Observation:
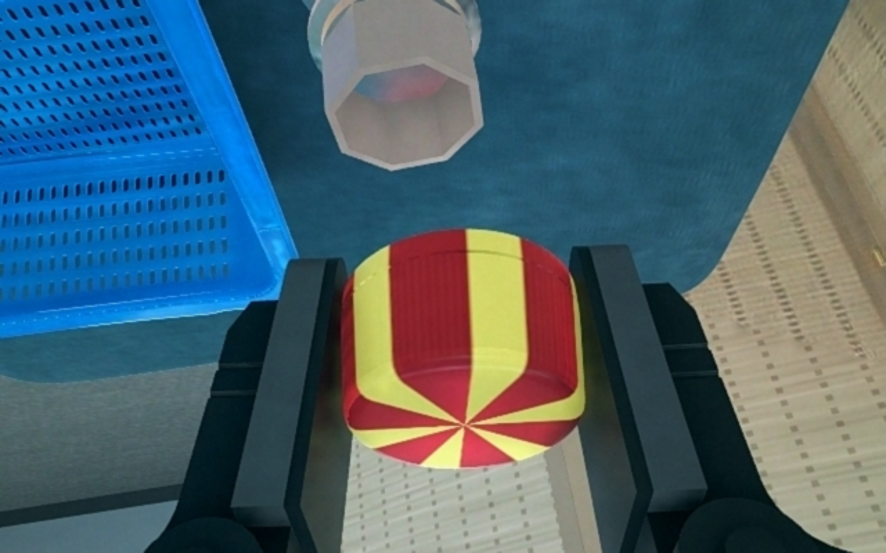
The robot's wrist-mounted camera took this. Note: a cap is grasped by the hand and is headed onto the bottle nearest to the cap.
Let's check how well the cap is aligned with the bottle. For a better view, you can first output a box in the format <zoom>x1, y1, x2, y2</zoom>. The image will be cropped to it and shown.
<zoom>180, 0, 730, 550</zoom>
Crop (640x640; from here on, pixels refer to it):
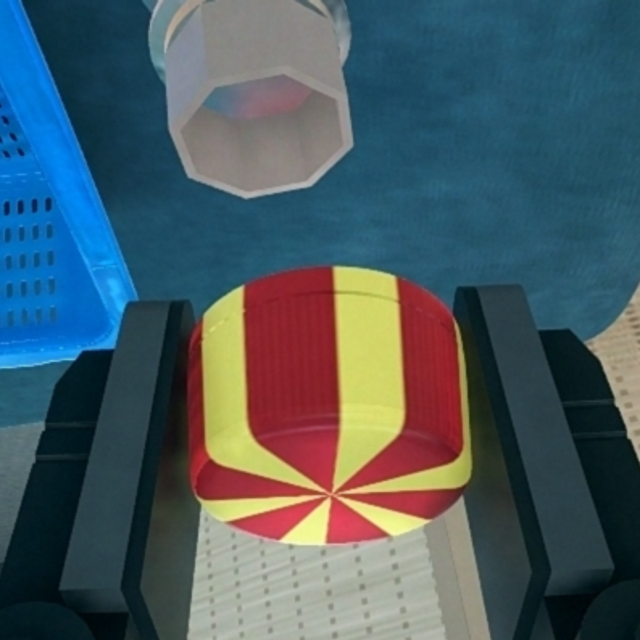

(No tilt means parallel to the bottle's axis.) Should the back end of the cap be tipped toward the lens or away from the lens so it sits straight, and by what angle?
Away from the lens, 8°

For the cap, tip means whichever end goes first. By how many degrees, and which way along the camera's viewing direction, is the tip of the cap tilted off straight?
8° away from the camera

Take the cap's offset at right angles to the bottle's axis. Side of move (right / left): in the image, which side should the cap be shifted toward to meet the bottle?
Left

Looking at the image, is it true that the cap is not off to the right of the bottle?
No

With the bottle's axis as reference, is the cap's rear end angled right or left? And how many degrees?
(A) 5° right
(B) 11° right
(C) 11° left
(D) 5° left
D

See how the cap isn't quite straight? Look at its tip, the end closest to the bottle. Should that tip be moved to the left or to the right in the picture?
Left

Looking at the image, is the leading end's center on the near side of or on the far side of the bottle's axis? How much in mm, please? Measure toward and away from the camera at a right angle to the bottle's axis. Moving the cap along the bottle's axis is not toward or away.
near side, 0.1 mm

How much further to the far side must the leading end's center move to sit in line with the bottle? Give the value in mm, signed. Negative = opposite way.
0.1
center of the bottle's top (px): x=264, y=137
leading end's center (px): x=324, y=354
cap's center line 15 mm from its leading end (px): x=330, y=468
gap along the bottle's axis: 35.1 mm
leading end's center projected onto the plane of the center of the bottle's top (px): x=289, y=133
